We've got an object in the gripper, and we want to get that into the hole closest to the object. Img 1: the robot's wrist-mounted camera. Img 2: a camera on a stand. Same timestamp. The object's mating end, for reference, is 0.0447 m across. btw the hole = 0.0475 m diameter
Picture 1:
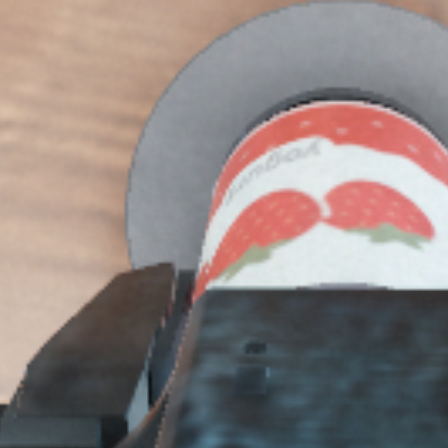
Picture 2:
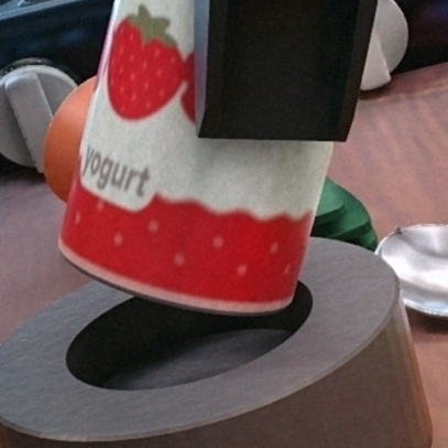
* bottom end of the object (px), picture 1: [339, 215]
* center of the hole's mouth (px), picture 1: [338, 215]
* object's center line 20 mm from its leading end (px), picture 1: [340, 274]
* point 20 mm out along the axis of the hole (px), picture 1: [336, 215]
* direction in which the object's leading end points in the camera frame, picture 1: [0.03, -0.49, 0.87]
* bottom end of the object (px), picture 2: [175, 274]
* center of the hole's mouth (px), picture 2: [189, 327]
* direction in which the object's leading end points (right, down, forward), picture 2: [-0.26, 0.94, 0.20]
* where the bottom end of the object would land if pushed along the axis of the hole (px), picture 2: [189, 326]
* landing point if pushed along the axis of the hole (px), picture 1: [340, 215]
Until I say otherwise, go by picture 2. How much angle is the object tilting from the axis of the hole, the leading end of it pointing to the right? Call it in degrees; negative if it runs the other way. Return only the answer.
-28
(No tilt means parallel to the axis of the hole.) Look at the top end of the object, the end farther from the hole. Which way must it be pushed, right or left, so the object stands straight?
Left
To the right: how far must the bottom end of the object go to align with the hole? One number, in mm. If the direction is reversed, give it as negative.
0.0
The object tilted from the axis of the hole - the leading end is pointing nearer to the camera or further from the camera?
nearer
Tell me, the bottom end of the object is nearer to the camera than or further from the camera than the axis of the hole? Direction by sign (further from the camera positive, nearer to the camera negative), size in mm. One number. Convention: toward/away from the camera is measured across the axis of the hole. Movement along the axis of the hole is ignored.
0.4
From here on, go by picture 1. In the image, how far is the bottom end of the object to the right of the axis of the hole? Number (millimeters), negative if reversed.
0.4
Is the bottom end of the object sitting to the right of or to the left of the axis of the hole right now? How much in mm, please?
right, 0.4 mm
